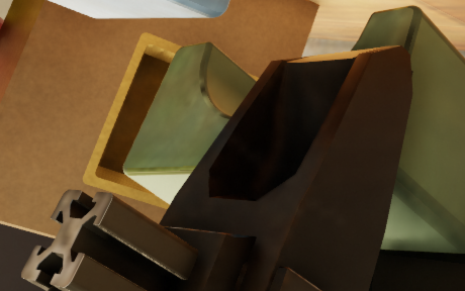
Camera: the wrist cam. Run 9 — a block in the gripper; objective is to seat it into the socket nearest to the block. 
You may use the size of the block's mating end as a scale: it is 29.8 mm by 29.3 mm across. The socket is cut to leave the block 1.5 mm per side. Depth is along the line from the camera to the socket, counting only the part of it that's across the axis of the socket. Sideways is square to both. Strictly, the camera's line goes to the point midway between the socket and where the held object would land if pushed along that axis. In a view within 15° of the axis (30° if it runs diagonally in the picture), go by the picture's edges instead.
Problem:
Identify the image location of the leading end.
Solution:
(198, 143)
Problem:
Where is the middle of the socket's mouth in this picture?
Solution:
(183, 130)
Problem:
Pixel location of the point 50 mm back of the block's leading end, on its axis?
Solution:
(397, 130)
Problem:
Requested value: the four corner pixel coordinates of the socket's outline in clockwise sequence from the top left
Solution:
(146, 42), (264, 89), (219, 215), (93, 175)
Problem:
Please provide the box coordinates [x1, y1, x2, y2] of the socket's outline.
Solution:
[93, 42, 264, 215]
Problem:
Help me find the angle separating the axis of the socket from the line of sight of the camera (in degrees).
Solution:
21°
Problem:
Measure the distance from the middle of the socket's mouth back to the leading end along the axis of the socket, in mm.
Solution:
29 mm
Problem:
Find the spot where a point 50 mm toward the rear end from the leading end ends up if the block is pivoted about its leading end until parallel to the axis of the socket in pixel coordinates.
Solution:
(313, 186)
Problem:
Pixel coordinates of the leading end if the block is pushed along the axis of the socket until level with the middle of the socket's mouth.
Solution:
(155, 127)
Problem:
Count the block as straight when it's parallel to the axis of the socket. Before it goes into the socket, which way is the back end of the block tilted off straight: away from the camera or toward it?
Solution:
The back end is tilted 17° away from the camera.
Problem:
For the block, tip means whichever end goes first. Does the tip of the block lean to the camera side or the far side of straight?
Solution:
It leans to the camera side, by 17°.
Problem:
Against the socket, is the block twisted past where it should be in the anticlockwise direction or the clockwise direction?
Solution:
clockwise
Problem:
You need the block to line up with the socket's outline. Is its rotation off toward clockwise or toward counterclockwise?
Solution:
It's off toward clockwise.
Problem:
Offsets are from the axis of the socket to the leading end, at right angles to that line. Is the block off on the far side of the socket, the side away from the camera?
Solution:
No
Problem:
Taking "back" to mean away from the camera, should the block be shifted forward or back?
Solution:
back
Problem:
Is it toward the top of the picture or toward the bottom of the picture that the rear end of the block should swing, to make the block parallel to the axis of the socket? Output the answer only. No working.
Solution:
down
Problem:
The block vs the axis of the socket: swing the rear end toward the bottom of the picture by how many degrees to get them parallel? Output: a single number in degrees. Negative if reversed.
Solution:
15
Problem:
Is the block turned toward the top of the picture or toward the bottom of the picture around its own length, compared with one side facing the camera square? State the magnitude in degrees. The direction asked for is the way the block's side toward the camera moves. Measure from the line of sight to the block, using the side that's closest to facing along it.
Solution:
up, 32°
